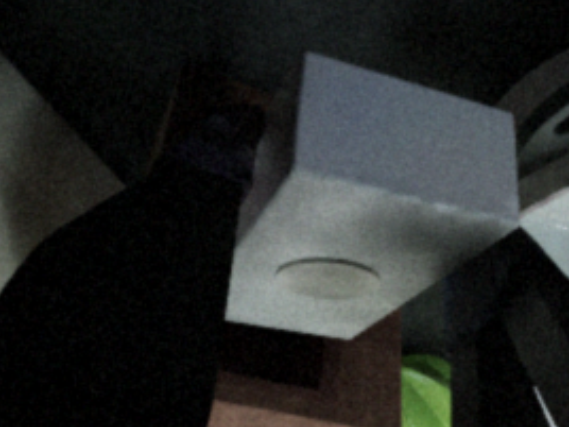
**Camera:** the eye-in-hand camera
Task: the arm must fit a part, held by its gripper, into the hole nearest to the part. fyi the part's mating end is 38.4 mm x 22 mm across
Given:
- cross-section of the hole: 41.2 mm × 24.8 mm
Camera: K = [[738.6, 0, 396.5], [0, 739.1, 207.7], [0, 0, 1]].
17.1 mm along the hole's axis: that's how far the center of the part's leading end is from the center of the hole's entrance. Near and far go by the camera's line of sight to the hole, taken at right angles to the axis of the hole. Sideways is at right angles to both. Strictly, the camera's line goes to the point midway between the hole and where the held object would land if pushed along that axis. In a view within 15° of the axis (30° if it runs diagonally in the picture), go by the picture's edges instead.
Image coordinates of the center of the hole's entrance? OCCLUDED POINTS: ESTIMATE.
[246, 327]
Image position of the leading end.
[277, 283]
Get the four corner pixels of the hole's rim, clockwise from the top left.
[171, 264], [326, 304], [321, 391], [151, 356]
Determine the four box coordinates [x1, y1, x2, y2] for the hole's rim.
[151, 264, 326, 391]
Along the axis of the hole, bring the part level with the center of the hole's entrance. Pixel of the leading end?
[252, 316]
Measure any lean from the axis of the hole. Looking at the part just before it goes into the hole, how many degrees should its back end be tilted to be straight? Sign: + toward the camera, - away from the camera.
-12°
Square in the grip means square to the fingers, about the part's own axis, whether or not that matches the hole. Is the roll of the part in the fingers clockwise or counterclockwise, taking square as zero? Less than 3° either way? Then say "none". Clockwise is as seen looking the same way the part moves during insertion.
Counterclockwise
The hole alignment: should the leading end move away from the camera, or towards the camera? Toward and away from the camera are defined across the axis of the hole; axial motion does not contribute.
Towards
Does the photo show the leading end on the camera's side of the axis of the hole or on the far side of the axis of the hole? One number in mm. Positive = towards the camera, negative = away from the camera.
-3.7
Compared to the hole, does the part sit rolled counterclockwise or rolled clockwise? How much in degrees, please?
Counterclockwise, 4°
